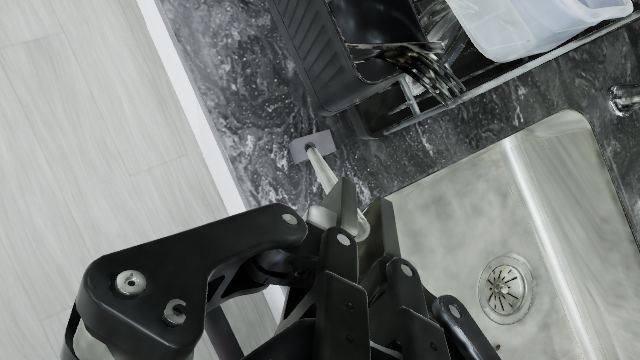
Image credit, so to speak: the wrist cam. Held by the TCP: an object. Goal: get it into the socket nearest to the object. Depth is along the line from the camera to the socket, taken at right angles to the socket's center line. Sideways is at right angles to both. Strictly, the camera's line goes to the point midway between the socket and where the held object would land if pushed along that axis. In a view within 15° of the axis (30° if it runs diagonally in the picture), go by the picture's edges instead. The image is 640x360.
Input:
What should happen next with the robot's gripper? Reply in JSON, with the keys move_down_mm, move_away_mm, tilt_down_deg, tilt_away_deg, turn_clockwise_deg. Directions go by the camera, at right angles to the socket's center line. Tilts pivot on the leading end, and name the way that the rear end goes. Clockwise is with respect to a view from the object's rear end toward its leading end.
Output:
{"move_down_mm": -4.9, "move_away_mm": 4.2, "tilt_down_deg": -9, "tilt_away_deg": 18, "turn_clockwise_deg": 0}
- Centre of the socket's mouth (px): x=310, y=147
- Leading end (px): x=312, y=152
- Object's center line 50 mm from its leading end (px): x=317, y=161
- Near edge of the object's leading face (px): x=307, y=154
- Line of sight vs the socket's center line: 18°
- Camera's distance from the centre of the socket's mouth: 35.4 cm
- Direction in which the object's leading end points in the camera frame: [-0.10, -0.21, 0.97]
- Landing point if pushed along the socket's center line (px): x=309, y=154
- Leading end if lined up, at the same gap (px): x=313, y=145
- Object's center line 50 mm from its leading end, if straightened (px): x=329, y=143
